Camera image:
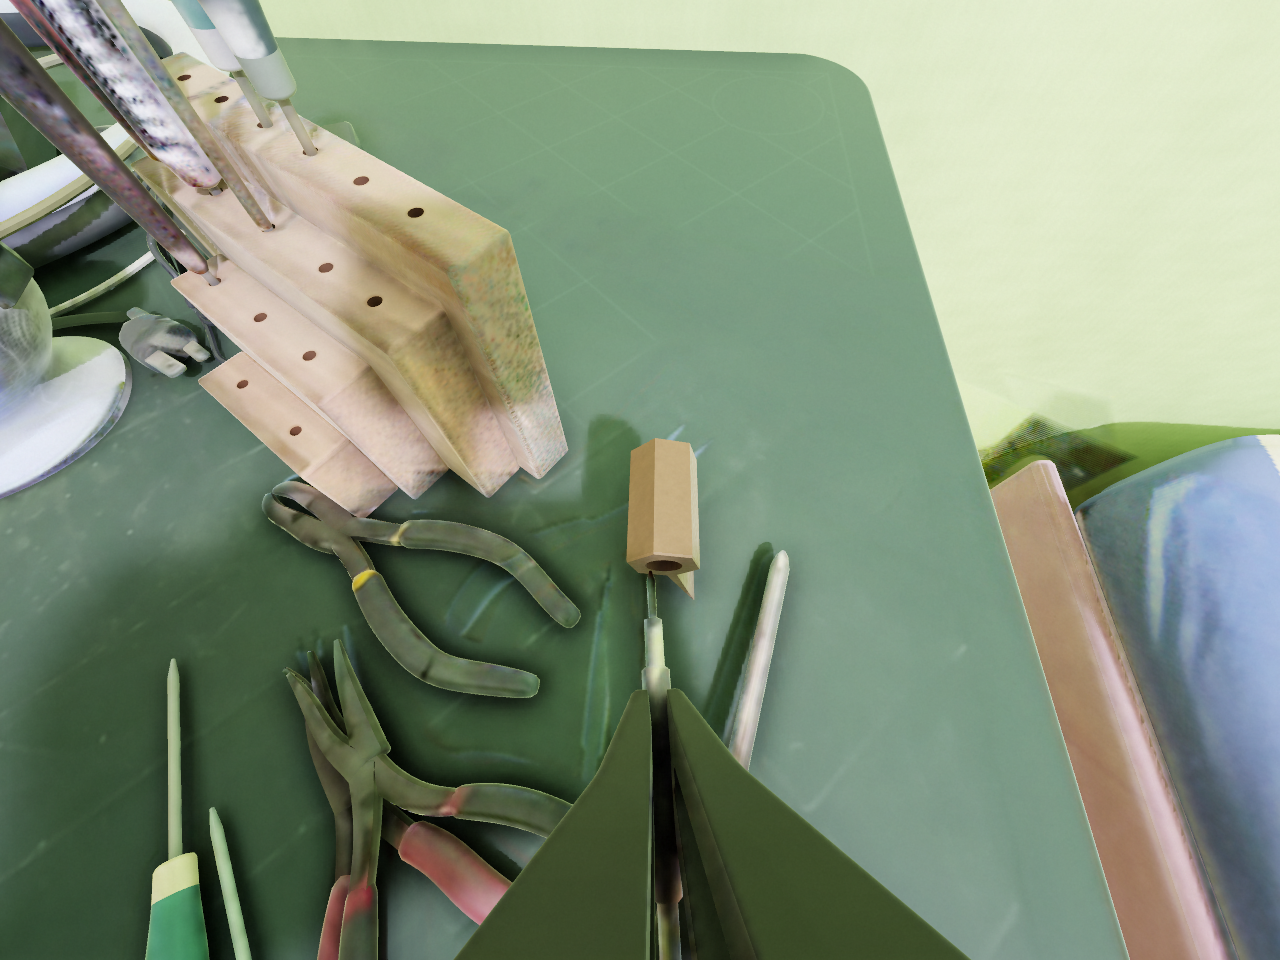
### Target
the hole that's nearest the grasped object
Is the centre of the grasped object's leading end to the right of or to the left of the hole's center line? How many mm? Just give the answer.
3.3 mm left
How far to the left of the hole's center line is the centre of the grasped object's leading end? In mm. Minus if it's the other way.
3.3
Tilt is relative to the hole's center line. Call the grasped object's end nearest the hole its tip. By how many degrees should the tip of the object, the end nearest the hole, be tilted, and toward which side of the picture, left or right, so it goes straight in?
4° to the right
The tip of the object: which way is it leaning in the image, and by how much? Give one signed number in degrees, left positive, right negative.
4°
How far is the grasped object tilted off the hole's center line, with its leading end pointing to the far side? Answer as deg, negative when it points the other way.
1
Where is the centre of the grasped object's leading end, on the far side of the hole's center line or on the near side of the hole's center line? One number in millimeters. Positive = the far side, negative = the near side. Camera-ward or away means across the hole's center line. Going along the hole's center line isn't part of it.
3.3
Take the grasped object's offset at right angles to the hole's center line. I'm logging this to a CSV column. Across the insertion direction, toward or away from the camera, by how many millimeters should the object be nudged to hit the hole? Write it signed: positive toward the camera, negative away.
3.3
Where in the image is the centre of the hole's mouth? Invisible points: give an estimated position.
(663, 565)
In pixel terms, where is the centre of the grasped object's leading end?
(650, 570)
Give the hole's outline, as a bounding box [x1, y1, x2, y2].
[645, 560, 682, 571]
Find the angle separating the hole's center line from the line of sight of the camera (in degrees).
73
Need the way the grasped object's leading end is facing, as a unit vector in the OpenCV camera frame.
[-0.04, -0.88, 0.48]
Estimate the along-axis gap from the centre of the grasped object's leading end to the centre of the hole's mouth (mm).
0.4
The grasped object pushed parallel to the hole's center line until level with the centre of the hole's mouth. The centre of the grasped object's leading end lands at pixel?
(650, 569)
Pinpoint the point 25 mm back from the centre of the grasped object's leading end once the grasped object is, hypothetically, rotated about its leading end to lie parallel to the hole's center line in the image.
(648, 679)
